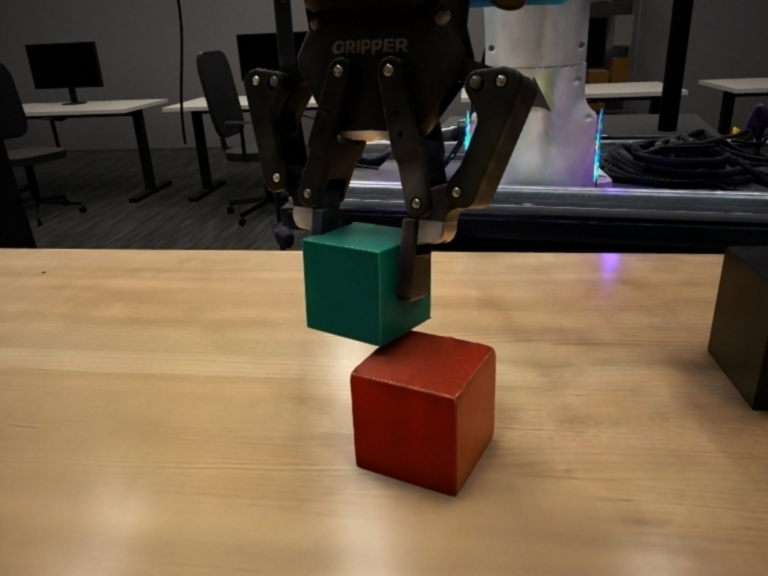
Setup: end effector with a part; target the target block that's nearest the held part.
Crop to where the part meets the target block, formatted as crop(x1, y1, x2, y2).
crop(210, 70, 570, 430)
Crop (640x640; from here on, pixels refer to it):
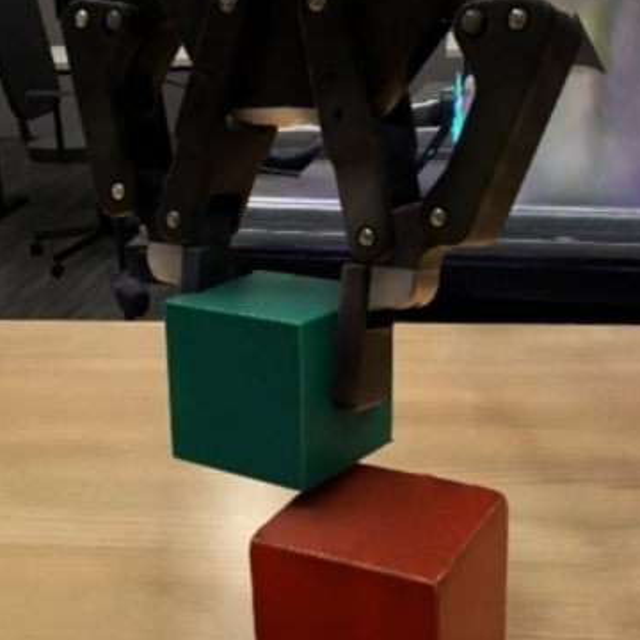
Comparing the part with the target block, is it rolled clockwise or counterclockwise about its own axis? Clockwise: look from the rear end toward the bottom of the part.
Clockwise
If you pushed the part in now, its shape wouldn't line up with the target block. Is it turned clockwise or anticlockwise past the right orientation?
It's turned clockwise past it.
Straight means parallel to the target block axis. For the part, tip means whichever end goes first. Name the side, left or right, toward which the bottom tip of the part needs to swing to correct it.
right
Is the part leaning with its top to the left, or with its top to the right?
Top to the right
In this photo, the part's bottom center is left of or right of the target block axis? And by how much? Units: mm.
Left, 25.4 mm
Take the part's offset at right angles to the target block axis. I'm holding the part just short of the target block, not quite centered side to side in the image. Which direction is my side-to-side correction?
Rightward.
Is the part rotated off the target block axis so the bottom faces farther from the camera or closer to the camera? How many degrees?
Closer, 3.7°
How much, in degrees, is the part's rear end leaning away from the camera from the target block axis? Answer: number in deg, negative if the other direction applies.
3.7
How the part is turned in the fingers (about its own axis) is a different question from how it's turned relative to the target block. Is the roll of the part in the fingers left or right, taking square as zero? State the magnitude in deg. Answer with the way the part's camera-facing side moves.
Left, 6.1°
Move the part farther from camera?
No
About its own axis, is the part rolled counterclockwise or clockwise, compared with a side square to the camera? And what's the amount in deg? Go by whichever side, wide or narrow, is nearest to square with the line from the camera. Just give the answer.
Clockwise, 35.5°
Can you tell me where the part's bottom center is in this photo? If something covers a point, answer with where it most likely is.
(284, 450)
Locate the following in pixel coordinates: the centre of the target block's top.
(382, 512)
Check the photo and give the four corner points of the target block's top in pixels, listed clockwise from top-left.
(245, 537), (337, 456), (510, 489), (438, 583)
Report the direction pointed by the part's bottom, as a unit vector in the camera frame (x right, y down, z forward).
[0.01, 0.95, 0.31]
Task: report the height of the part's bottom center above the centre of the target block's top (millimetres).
3.1 mm
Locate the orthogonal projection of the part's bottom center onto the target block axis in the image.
(382, 501)
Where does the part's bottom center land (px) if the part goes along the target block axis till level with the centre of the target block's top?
(285, 460)
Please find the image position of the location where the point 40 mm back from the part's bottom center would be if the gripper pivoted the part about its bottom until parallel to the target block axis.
(277, 314)
